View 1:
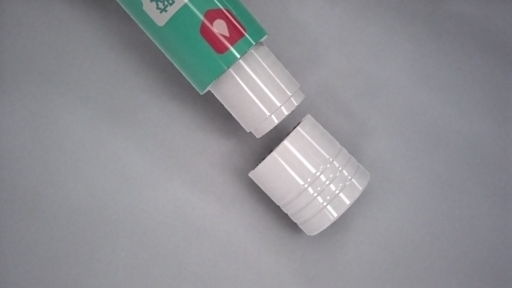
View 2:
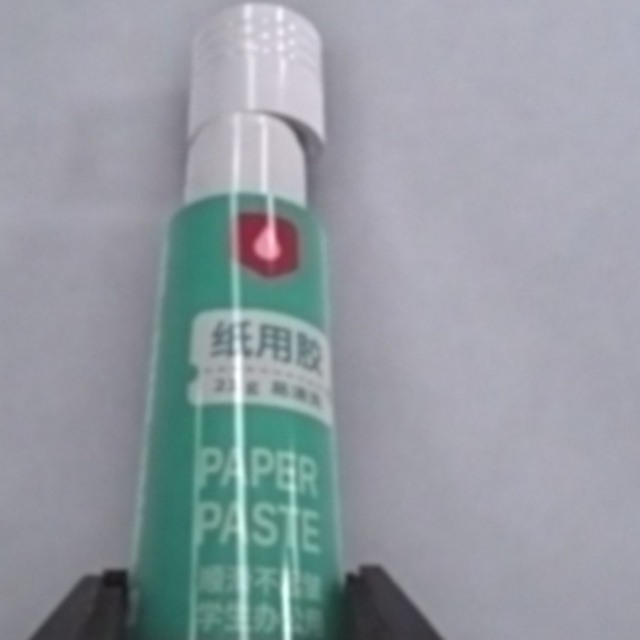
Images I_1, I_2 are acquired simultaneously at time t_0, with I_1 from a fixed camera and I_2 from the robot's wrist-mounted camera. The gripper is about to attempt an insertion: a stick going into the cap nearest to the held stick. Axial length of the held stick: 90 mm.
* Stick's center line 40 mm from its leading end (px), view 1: (183, 6)
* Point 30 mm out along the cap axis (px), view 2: (253, 304)

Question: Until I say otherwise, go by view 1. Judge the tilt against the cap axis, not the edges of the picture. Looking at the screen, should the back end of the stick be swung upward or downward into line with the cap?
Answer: downward
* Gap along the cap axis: 4.9 mm
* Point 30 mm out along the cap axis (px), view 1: (205, 72)
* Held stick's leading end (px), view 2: (246, 146)

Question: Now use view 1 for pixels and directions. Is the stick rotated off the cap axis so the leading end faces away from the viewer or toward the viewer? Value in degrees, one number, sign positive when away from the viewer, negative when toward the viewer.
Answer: 6
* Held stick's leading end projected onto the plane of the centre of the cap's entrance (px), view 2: (247, 122)
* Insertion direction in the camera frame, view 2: [0.01, -0.87, 0.50]
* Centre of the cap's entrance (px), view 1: (278, 144)

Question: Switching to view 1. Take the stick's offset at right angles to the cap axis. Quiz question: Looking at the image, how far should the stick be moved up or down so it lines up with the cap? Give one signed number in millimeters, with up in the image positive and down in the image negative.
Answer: -6.1 mm

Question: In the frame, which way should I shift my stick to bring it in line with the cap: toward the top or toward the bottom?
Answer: bottom
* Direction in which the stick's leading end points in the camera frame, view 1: [0.66, 0.74, 0.10]
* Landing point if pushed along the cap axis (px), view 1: (293, 129)
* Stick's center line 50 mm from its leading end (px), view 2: (239, 435)
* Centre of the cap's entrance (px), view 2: (255, 151)

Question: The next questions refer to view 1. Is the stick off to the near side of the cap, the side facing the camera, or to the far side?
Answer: near

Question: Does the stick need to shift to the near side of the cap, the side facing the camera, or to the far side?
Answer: far
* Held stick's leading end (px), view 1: (281, 117)

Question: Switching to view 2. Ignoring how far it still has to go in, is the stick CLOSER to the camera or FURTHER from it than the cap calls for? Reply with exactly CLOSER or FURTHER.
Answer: CLOSER

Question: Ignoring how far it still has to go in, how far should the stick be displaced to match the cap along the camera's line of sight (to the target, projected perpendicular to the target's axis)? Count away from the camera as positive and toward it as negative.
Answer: +9.0 mm
